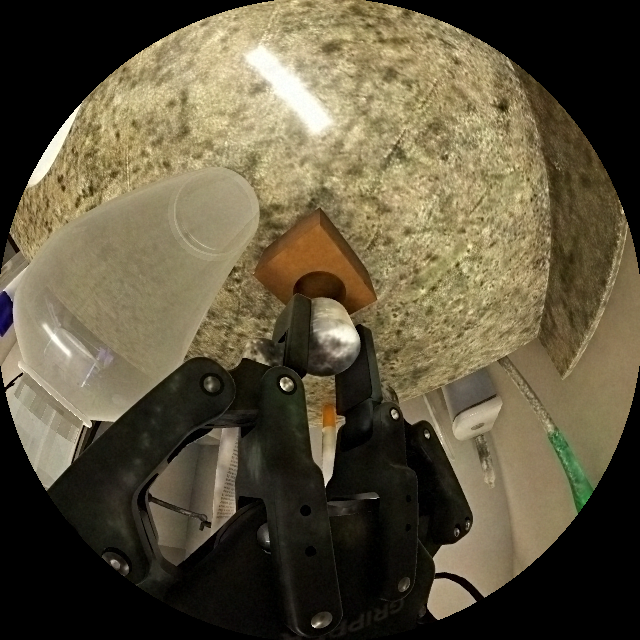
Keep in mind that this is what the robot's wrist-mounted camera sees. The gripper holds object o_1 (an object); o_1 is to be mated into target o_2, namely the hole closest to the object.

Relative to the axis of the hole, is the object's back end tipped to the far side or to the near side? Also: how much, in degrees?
13° to the near side
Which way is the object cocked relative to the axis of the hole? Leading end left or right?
left
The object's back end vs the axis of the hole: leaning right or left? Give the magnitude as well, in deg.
8° right
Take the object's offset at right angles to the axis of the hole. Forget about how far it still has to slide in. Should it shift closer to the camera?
No
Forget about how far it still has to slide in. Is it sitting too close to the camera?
Yes
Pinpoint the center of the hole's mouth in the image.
(319, 294)
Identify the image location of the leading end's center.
(319, 324)
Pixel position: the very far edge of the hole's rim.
(319, 314)
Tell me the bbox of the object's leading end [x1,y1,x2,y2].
[289, 297, 348, 348]
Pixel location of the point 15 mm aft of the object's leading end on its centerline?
(324, 343)
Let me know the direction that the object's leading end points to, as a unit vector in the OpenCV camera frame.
[-0.14, -0.50, 0.85]
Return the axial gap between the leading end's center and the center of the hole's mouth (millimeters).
29.9
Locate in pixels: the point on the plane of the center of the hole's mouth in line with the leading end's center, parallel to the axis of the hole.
(319, 288)
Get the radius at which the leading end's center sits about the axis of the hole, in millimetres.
3.9
